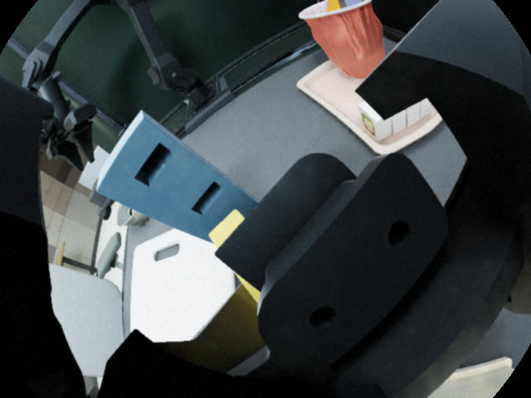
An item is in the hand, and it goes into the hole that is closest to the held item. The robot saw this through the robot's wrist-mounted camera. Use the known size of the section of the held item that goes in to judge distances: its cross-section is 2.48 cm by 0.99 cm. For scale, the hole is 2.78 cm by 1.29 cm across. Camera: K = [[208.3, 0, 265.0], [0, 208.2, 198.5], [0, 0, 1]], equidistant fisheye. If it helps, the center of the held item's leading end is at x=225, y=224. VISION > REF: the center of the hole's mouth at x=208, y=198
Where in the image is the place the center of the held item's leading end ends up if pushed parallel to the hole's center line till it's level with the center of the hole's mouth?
x=207, y=199
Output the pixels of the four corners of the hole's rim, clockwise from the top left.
x=213, y=181, x=225, y=188, x=203, y=215, x=191, y=209
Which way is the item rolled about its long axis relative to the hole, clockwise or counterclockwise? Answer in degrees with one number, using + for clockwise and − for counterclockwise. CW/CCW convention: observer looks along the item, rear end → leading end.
10
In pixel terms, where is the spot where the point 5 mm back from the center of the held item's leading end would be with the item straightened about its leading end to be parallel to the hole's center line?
x=228, y=228
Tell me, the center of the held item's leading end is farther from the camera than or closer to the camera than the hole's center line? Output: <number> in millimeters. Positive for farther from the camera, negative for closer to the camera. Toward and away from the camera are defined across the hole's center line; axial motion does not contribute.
-0.3
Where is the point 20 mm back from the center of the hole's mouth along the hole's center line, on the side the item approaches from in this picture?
x=218, y=213
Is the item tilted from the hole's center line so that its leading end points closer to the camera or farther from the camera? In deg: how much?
Closer, 7°
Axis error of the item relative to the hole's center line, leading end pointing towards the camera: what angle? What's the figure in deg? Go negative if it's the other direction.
7
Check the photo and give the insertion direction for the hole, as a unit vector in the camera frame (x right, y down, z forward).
[-0.56, -0.52, 0.65]
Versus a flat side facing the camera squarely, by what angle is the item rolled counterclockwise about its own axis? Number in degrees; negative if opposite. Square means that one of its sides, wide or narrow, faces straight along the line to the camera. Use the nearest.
9
